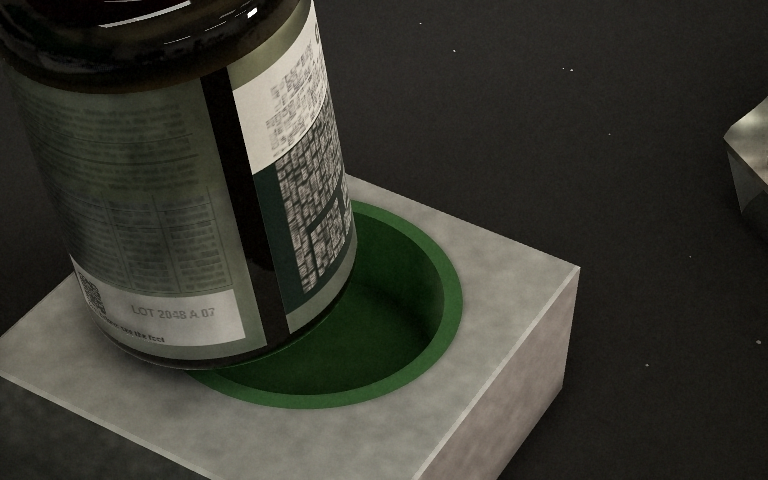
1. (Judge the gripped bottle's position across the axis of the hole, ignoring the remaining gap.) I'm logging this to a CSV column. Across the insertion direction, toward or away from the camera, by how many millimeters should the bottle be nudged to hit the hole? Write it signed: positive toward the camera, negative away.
1.2

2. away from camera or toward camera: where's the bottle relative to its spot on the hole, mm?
away from camera, 1.2 mm

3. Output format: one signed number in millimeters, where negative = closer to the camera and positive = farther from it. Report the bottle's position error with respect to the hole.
1.2

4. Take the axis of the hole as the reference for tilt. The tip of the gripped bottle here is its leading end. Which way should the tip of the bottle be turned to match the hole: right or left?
Left

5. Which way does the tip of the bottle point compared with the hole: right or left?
Right

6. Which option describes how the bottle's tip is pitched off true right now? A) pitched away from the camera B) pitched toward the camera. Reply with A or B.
A

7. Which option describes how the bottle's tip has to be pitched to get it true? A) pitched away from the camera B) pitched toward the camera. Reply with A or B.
B

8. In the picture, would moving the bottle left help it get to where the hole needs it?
No

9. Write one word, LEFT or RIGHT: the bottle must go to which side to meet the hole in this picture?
RIGHT

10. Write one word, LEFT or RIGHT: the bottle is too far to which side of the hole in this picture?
LEFT
